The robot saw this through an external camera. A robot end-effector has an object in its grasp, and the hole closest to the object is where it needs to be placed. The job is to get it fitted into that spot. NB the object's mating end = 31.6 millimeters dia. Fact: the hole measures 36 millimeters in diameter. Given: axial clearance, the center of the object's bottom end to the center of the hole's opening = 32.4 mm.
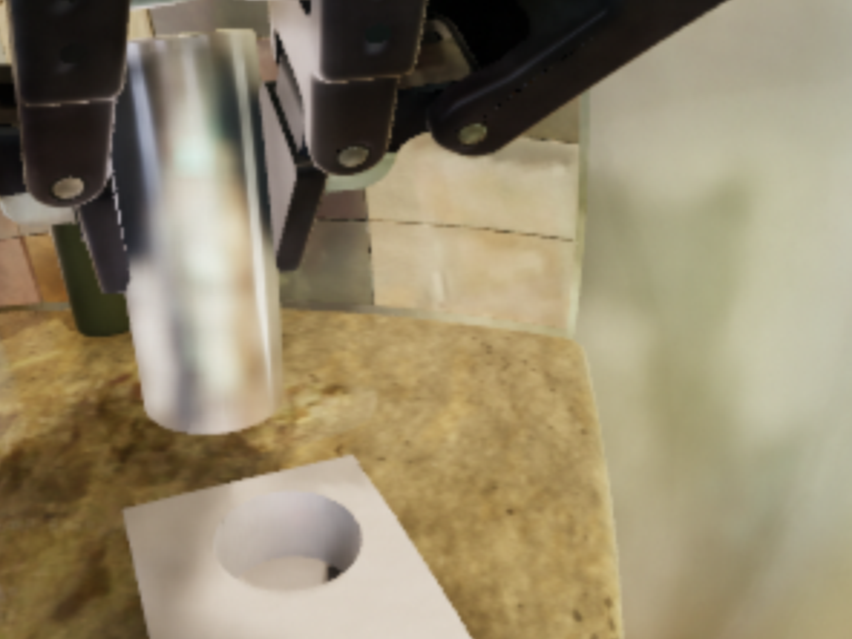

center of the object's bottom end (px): (214, 399)
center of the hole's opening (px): (287, 537)
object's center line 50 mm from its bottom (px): (187, 180)
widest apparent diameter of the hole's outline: 148 px
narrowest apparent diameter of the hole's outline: 100 px
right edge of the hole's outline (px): (361, 530)
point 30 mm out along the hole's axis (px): (278, 430)
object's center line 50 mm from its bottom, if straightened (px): (174, 183)
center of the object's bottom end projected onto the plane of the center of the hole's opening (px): (231, 510)

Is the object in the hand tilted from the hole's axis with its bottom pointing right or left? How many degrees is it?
left, 3 deg

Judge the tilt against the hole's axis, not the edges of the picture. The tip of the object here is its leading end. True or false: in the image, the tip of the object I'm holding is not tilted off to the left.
False

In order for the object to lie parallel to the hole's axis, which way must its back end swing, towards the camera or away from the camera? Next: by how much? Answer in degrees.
towards, 1 deg

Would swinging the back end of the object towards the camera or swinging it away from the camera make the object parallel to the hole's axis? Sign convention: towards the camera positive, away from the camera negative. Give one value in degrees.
1

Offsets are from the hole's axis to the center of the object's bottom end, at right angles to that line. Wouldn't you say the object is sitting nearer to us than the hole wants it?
No

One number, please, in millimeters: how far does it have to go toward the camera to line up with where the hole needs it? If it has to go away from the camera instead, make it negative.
+12 mm
